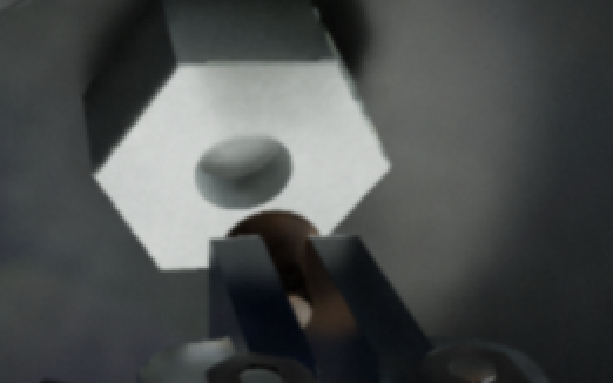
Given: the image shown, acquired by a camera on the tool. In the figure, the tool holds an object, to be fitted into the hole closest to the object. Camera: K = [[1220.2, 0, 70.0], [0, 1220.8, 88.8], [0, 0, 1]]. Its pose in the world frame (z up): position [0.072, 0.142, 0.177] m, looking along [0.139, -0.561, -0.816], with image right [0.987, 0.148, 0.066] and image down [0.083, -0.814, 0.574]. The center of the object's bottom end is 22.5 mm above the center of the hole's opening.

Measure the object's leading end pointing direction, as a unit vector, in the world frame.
[0.05, -0.08, -1.00]
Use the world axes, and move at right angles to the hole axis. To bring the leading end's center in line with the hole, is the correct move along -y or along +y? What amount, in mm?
-y, 3.5 mm
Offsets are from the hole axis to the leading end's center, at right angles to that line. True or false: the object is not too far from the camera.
True
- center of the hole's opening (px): (243, 172)
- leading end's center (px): (270, 251)
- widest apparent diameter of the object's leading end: 106 px
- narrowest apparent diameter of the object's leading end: 83 px
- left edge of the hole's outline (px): (195, 185)
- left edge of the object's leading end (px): (219, 264)
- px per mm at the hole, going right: 6.2
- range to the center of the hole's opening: 20.0 cm
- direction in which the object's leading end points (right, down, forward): [-0.02, -0.50, 0.87]
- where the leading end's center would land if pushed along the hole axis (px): (242, 155)
